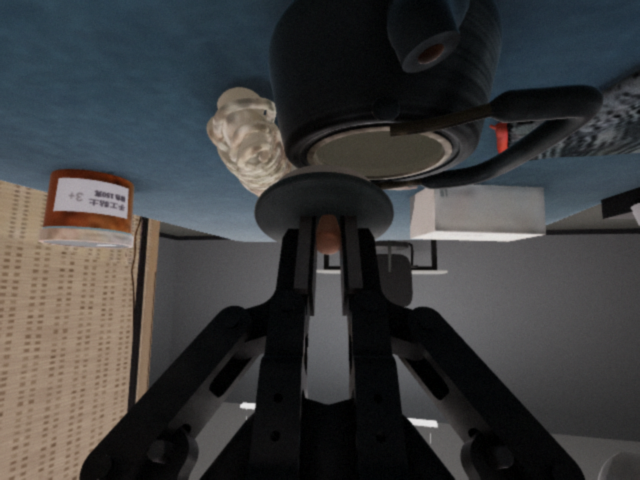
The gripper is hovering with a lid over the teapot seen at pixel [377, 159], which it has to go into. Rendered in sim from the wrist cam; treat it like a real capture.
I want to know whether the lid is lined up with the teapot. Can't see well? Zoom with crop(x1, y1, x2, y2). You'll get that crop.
crop(120, 0, 510, 390)
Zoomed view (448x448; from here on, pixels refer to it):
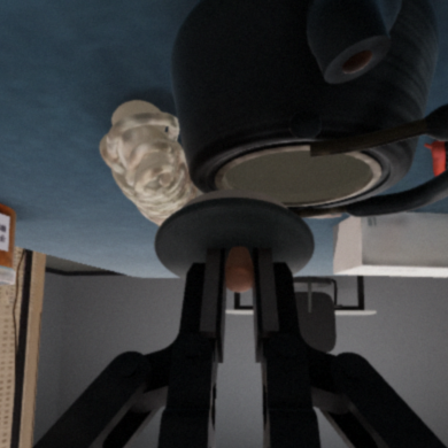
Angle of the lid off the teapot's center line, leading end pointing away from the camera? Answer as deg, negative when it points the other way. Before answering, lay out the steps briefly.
If it were straight, the lid would be seen about 76° from end-on
It's seen about 55° from end-on
Its tail end leans 76 - 55 = 21° nearer to the camera, so its leading end points further from the camera
Final answer: 21
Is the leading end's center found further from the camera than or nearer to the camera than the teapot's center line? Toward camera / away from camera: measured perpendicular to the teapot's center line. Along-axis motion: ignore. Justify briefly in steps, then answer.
Leading end at [234, 228], teapot at [295, 183]
Gap along the axis ≈ 13.5 mm
Pushed straight in, it lands at [234, 195]
Its miss has a component of 11.7 px further from the camera
Scale that way ≈ 0.89 px/mm
Offset = 11.7 / 0.89 = 13.1 mm
Final answer: Further
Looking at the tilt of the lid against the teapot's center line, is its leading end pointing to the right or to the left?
Left
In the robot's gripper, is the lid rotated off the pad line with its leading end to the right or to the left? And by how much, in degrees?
0 degrees
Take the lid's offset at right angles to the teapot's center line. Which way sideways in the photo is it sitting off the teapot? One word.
left
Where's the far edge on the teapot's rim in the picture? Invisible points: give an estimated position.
[290, 205]
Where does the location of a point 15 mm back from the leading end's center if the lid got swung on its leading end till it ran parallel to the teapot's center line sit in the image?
[233, 264]
